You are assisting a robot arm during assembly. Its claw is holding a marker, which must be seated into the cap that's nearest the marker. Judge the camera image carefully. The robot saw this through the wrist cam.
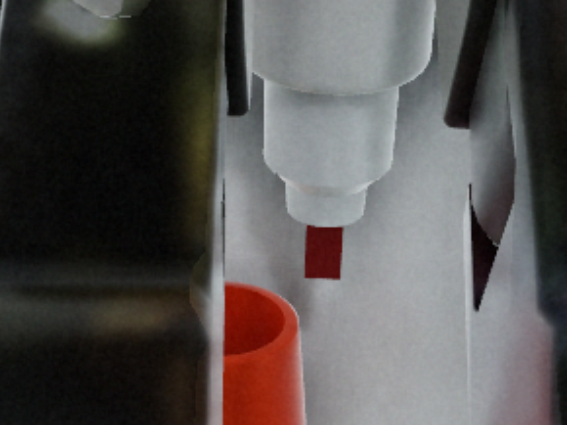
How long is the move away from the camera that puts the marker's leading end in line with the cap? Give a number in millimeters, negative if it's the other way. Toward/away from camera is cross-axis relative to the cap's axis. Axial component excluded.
3
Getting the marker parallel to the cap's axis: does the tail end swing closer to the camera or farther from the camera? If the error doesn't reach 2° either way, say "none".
none
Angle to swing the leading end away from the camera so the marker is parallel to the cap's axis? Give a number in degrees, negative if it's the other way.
0
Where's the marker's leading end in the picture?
[322, 270]
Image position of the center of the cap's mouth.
[219, 319]
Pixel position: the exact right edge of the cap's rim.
[284, 321]
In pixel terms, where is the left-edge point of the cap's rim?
[154, 318]
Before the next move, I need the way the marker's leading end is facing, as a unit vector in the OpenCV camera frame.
[-0.04, 0.92, 0.39]
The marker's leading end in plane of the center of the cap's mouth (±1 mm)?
no
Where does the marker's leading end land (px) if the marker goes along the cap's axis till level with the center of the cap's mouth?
[319, 337]
